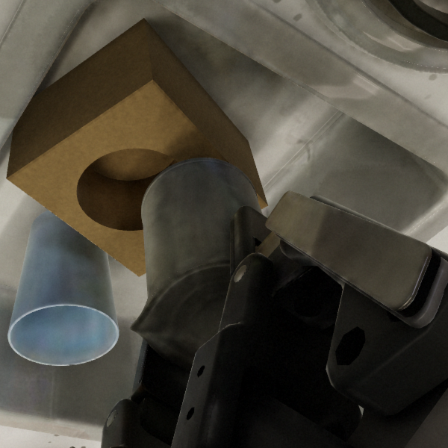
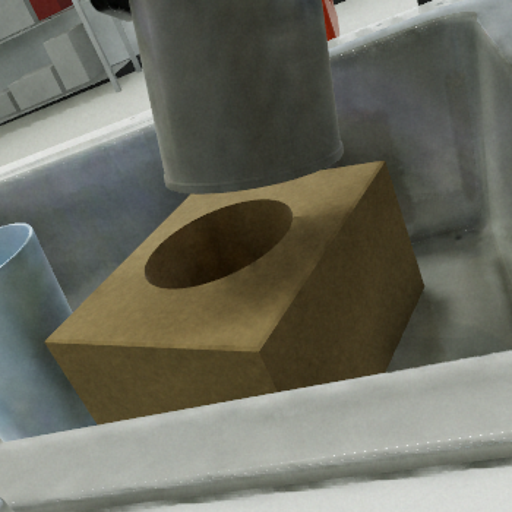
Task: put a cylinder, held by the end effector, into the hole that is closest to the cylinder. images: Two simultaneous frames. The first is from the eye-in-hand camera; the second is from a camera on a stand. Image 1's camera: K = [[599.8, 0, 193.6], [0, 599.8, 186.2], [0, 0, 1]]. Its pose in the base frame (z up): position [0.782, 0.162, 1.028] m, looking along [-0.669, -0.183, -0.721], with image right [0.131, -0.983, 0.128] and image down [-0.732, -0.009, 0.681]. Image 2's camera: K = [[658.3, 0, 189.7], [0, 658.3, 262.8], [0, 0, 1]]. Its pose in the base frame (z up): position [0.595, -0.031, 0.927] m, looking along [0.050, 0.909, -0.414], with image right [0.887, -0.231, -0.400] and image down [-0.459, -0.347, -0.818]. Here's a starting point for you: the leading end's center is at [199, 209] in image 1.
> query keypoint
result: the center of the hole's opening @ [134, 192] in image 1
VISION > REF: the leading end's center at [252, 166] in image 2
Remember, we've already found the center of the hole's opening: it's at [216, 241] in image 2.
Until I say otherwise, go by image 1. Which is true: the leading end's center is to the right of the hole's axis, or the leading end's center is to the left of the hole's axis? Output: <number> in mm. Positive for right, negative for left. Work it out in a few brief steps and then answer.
Leading end at [199, 209], hole at [134, 192]
Gap along the axis ≈ 23.0 mm
Pushed straight in, it lands at [192, 168]
Its miss has a component of 60.6 px right
Scale that way ≈ 2.49 px/mm
Offset = 60.6 / 2.49 = 24.3 mm
So: 24.3

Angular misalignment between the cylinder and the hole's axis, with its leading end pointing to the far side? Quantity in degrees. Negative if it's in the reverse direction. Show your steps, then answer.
If it were straight, the cylinder would be seen about 46° from end-on
It's seen about 32° from end-on
Its tail end leans 46 - 32 = 14° to the near side, so its leading end points to the far side
So: 14

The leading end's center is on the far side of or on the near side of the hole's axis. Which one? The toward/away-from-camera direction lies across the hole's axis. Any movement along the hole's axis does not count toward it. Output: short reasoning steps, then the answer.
Image 1: leading end at [199, 209], hole at [134, 192]
Image 2: leading end at [252, 166], hole at [216, 241]
Let g be the gap along the axis, d the offset away from image 1's camera, and s the offset to the right in image 1
s ≈ 24.3 mm
In image 1 it looks 8.4 mm out along the axis: 0.69 g + 0.72 d - 0.05 s = 8.4
In image 2 it looks 12.8 mm out along the axis: 0.92 g - 0.12 d - 0.38 s = 12.8
Solving: g = 22.8 mm, d = -8.5 mm
So: Near side
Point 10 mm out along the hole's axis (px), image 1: [135, 209]
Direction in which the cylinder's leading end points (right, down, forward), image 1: [-0.10, -0.49, 0.86]
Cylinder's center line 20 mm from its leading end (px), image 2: [238, 83]
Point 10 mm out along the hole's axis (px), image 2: [202, 211]
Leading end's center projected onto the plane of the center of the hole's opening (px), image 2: [285, 245]

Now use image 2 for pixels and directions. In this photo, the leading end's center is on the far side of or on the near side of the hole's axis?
Near side

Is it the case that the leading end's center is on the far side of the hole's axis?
No
